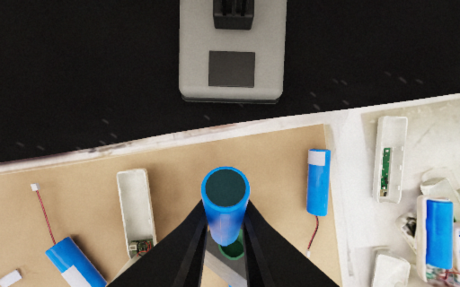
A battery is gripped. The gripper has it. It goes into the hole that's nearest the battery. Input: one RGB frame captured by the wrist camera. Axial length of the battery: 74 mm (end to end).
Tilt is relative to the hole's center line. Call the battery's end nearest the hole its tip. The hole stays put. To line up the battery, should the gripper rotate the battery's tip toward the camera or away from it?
Rotate the tip 13° toward the camera.
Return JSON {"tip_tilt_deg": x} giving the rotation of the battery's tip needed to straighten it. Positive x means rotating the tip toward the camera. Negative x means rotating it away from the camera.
{"tip_tilt_deg": 13}
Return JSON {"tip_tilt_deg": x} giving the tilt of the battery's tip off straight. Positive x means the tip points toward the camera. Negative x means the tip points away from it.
{"tip_tilt_deg": -13}
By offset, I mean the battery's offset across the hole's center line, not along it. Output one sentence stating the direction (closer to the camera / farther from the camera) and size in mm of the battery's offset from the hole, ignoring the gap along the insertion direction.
The battery is 3 mm closer to the camera.
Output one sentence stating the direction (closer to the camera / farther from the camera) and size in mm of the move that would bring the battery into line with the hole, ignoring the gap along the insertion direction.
Move it 3 mm farther from the camera.
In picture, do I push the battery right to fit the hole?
Yes
